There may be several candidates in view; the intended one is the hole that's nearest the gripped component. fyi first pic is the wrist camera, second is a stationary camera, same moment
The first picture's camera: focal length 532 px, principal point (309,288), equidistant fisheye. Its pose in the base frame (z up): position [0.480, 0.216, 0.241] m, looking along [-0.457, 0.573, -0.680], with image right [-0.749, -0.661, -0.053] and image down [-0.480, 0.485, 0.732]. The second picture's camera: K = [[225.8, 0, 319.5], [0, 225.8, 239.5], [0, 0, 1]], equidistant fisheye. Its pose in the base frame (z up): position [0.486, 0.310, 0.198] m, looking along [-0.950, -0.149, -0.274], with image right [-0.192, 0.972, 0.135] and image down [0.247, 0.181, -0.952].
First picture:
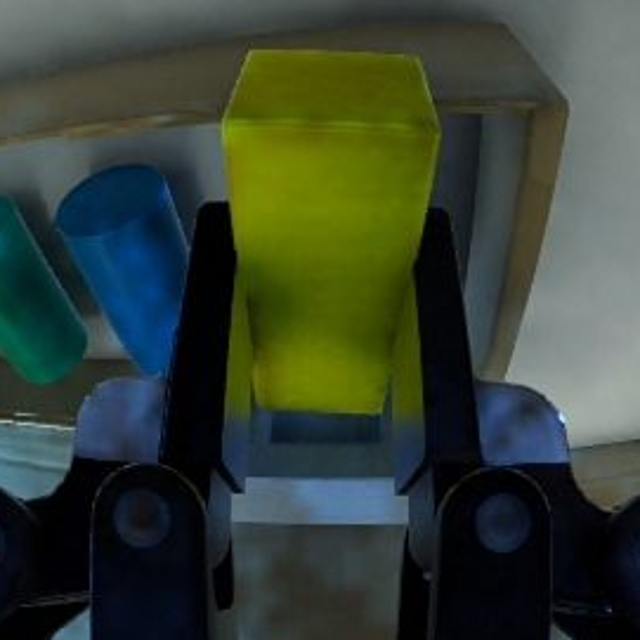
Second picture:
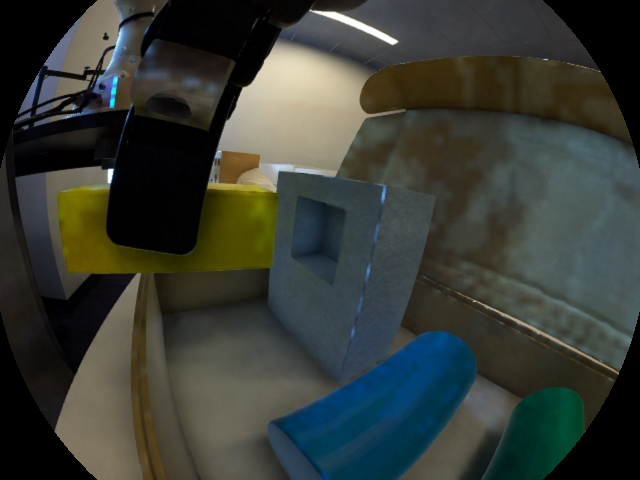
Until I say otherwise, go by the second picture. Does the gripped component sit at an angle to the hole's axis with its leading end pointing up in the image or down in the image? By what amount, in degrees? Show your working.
Leading end at (264,222)
50 mm back along its center line: (104,222)
If it were straight, that would be at (98,230)
The difference has a component of 8.0 px up in the image
At about 3.71 px/mm, that's 8.0 / 3.71 = 2.2 mm
Its tail end leans asin(2.2 / 50) = 3° that way, so its leading end points down in the image
Answer: 3 deg down
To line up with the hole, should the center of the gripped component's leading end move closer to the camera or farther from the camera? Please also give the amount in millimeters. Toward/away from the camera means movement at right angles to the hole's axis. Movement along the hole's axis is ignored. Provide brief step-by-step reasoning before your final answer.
The second picture: leading end at (264,222), hole at (313,236)
The first picture: leading end at (320,368), hole at (320,394)
Let g be the gap along the axis, d the offset away from the second picture's camera, and s the offset downward in the second picture
s ≈ -5.4 mm
In the second picture it looks 14.9 mm out along the axis: 0.82 g + 0.57 d + 0.02 s = 14.9
In the first picture it looks 0.8 mm across the axis (right is positive): 0.99 d - 0.11 s = 0.8
Solving: g = 18.2 mm, d = 0.2 mm
Answer: 0.2 mm closer
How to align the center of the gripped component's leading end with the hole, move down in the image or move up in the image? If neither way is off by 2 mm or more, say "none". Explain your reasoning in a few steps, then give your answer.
Leading end at (264,222), hole at (313,236)
Gap along the axis ≈ 18.2 mm
Pushed straight in, it lands at (312,221)
Its miss has a component of 15.5 px up in the image
Scale that way ≈ 2.85 px/mm
Offset = 15.5 / 2.85 = 5.4 mm
Answer: Down
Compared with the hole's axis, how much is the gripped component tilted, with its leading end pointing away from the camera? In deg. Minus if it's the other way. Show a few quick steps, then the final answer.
If it were straight, the gripped component would be seen about 67° from end-on
It's seen about 73° from end-on
Its tail end leans 73 - 67 = 6° farther from the camera, so its leading end points closer to the camera
Answer: -6
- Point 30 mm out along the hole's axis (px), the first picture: (307,310)
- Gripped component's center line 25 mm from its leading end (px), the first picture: (324,282)
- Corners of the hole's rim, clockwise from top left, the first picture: (266,351), (380,348), (383,442), (255,442)
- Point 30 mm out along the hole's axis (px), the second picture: (228,242)
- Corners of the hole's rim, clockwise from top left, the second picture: (297,195), (346,209), (333,287), (290,256)
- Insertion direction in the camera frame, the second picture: [0.80, -0.06, 0.60]
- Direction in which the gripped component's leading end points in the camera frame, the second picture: [0.86, -0.01, 0.51]
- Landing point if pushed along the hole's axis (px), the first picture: (327,413)
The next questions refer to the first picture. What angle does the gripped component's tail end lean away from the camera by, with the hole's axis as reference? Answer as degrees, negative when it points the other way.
-2
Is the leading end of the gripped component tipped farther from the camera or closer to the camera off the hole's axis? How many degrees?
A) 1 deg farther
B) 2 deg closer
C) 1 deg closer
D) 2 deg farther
D
